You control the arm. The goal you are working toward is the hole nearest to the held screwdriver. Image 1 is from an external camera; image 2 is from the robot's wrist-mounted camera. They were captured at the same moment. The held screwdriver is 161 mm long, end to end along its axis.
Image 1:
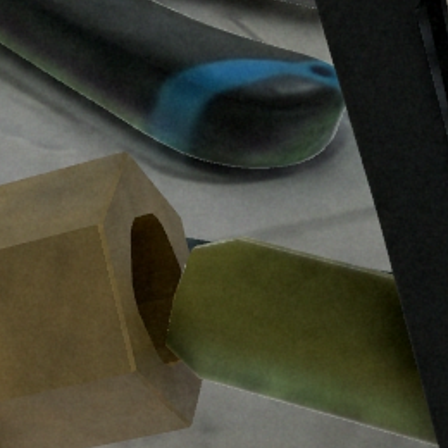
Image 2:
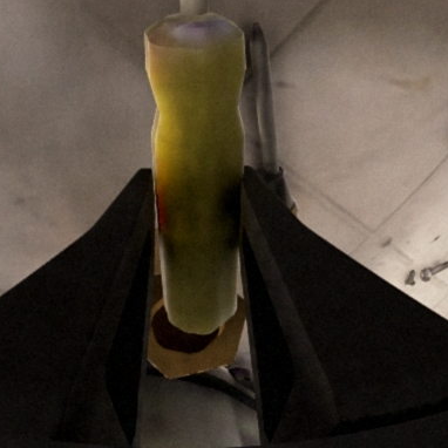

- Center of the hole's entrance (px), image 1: (160, 288)
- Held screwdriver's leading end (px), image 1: (174, 293)
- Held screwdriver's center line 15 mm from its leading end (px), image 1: (286, 324)
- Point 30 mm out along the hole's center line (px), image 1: (379, 236)
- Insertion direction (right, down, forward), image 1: [-0.90, 0.22, 0.37]
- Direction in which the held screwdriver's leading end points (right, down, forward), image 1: [-0.95, -0.27, 0.15]
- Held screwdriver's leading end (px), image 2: (200, 318)
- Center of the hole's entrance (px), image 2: (187, 320)
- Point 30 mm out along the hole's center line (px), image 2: (192, 305)
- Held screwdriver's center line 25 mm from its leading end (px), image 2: (200, 259)
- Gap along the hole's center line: 2.9 mm
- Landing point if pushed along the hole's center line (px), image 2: (200, 319)
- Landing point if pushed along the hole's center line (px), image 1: (153, 298)

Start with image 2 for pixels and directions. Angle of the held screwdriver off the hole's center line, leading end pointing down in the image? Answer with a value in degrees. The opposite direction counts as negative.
31

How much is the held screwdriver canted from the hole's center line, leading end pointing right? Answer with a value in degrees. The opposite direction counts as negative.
3

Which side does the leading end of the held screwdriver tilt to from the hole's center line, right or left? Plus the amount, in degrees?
3° right

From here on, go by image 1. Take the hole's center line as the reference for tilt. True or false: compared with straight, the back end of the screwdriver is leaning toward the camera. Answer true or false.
false
